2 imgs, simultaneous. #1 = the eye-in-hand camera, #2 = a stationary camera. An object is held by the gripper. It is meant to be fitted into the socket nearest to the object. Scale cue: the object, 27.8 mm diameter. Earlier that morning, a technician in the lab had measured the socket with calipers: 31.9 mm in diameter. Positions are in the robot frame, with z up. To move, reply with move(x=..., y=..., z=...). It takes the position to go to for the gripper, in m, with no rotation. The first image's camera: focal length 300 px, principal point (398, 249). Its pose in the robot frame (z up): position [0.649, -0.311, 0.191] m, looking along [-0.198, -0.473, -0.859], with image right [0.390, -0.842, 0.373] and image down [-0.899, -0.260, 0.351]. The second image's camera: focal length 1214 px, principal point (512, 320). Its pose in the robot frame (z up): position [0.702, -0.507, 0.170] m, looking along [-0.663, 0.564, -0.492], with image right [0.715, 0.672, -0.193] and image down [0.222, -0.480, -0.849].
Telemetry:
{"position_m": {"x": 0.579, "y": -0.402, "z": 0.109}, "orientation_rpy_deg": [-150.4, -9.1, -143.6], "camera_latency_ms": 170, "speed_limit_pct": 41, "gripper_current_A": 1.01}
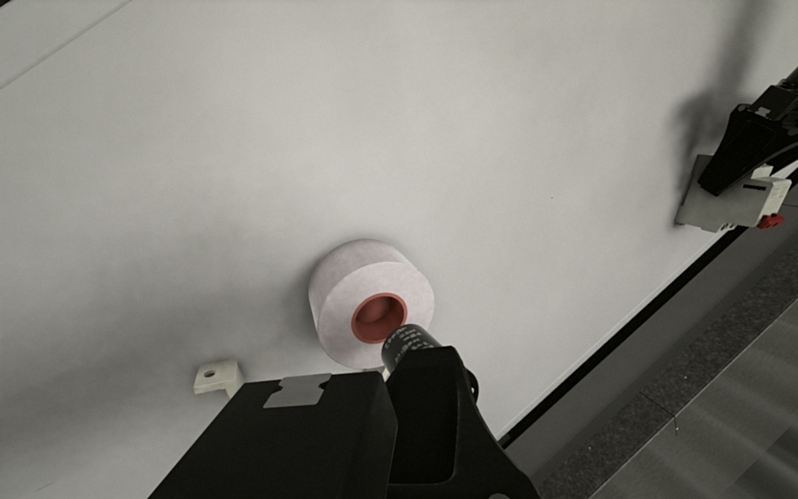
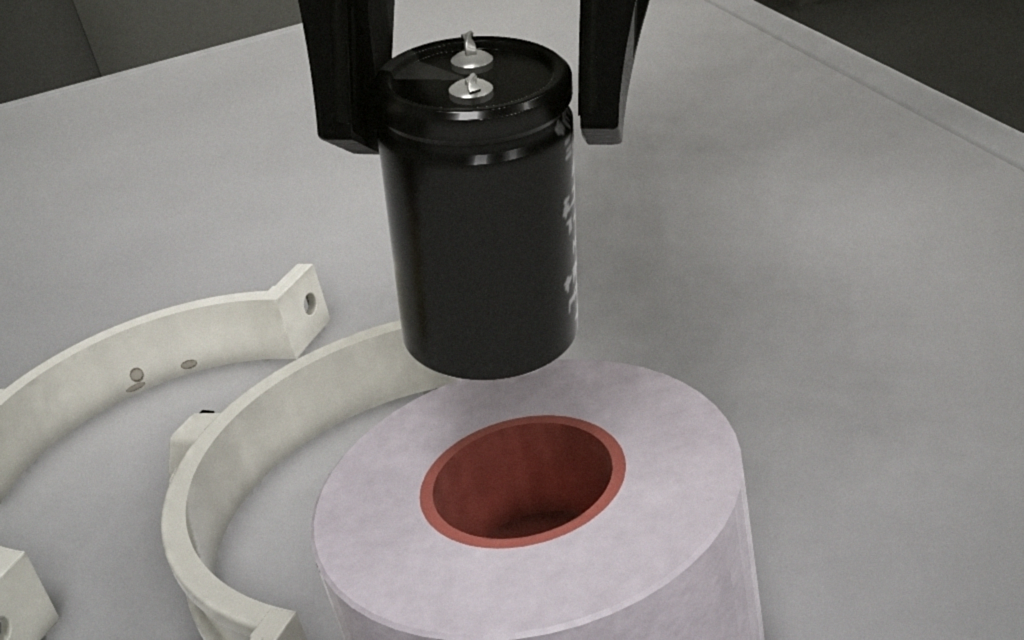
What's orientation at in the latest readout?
[-150.4, -9.1, -143.6]
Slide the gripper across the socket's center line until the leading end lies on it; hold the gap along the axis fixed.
move(x=0.576, y=-0.400, z=0.109)
